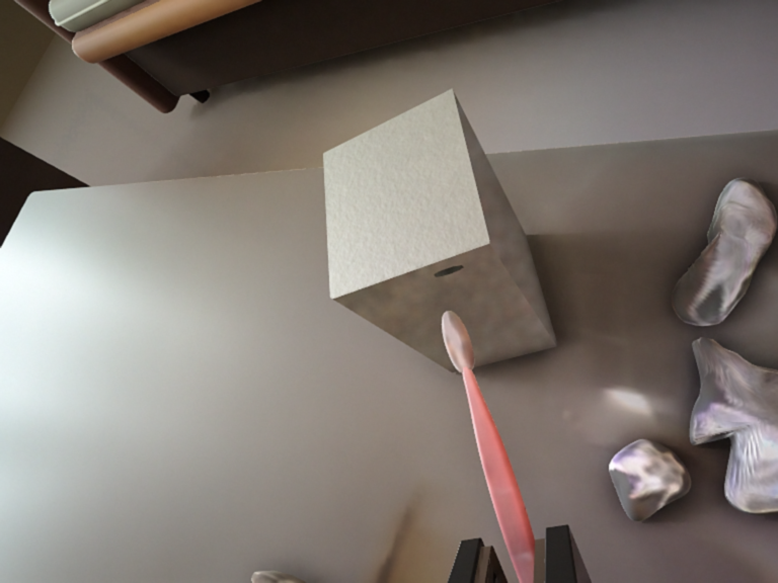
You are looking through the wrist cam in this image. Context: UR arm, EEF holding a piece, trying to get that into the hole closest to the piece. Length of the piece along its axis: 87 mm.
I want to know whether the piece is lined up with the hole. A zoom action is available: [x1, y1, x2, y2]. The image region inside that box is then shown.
[320, 230, 550, 460]
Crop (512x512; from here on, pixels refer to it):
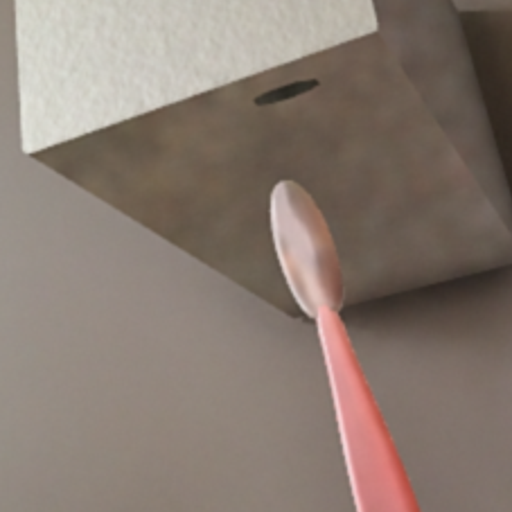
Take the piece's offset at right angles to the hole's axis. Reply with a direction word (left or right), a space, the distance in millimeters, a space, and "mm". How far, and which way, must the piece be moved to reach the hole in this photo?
right 2.1 mm
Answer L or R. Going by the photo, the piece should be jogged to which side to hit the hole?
R
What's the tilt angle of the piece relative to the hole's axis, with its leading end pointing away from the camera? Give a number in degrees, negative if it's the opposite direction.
1
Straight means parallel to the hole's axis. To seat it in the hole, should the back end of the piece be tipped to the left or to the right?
left
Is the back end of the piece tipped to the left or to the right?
right
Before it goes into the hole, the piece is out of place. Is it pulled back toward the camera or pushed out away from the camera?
Pushed out
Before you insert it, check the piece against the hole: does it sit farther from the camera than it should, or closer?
Farther
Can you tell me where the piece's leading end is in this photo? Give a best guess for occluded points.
(283, 184)
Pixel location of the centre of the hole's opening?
(286, 92)
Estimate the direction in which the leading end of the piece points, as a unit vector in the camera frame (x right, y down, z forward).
[-0.22, -0.85, 0.49]
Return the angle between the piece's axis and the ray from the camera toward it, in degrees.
65°
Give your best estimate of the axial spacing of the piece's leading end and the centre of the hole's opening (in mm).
7.4 mm
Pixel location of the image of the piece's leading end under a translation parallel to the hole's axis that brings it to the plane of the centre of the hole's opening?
(273, 128)
